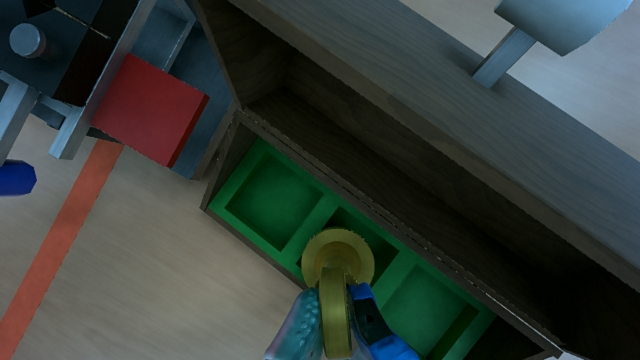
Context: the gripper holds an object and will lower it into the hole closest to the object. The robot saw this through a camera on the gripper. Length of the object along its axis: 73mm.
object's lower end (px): (337, 262)
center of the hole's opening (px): (346, 257)
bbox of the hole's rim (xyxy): [294, 204, 400, 311]
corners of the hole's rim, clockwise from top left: (339, 204), (400, 250), (354, 311), (294, 264)
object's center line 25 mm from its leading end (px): (337, 276)
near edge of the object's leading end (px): (336, 226)
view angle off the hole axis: 15 degrees
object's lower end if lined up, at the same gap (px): (347, 259)
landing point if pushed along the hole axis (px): (337, 260)
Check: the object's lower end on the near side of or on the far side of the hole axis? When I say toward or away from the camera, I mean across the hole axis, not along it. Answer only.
far side
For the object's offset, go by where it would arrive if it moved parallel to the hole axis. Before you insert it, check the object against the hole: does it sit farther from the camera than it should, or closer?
Farther
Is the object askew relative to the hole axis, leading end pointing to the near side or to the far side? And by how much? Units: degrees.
far side, 1 degree
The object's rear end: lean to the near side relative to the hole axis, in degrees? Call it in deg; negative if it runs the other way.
1
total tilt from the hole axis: 1 degree
